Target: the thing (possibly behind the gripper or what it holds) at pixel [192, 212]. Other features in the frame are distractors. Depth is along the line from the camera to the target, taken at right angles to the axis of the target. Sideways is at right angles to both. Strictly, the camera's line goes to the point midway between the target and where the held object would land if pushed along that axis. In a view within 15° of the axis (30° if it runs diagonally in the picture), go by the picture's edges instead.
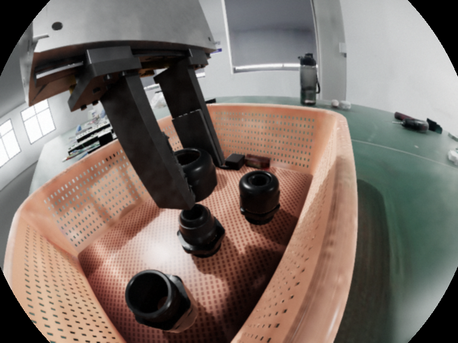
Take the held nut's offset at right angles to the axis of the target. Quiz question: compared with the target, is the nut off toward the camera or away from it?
Away from it
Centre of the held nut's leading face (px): (190, 187)
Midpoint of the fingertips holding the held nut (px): (194, 181)
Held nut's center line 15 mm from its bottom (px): (186, 171)
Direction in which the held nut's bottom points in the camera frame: [0.08, 0.84, 0.54]
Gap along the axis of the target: 18.4 mm
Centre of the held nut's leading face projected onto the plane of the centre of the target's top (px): (196, 205)
